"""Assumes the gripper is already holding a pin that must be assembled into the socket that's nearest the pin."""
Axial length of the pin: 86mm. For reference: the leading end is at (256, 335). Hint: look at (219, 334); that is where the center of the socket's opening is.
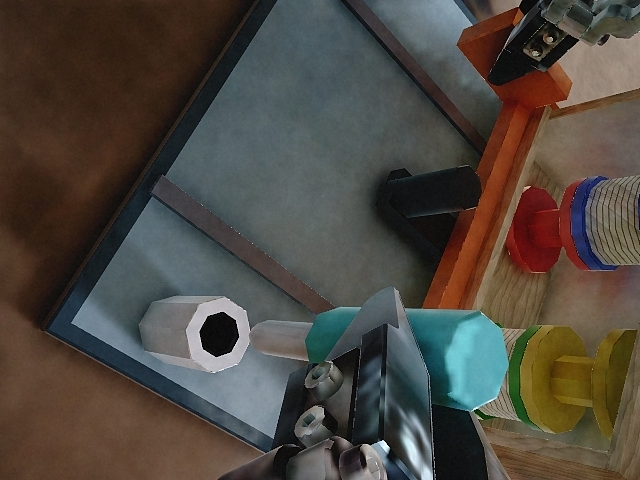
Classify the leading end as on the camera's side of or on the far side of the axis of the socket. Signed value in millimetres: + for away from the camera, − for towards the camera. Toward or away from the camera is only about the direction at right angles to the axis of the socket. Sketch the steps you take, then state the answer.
Leading end at (256, 335), socket at (219, 334)
Gap along the axis ≈ 15.3 mm
Pushed straight in, it lands at (230, 333)
Its miss has a component of 10.7 px away from the camera
Scale that way ≈ 2.82 px/mm
Offset = 10.7 / 2.82 = 3.8 mm
Answer: 3.8

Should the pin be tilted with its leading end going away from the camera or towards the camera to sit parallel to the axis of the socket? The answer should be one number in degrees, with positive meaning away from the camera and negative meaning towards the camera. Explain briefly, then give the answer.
If it were straight, the pin would be seen about 32° from end-on
It's seen about 28° from end-on
Its tail end leans 32 - 28 = 4° towards the camera, so its leading end points away from the camera
Answer: -4

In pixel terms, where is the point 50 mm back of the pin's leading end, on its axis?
(359, 347)

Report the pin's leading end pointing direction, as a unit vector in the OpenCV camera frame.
[-0.55, 0.07, 0.83]

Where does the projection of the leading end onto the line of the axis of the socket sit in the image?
(245, 336)

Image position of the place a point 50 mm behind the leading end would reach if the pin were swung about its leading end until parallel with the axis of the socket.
(370, 347)
